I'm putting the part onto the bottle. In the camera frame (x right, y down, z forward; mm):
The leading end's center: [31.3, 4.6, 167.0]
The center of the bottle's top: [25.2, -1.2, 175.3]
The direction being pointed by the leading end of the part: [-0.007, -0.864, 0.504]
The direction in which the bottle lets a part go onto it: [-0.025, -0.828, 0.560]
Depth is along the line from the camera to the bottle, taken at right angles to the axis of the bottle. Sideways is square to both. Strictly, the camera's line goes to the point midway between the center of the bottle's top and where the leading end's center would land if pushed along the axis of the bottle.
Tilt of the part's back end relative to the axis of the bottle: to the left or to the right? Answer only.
Left

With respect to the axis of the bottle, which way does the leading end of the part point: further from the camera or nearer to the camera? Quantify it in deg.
4° nearer

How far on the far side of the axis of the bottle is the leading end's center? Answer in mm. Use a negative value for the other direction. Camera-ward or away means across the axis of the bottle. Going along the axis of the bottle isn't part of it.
-2

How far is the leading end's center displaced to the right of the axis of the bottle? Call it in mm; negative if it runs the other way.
6
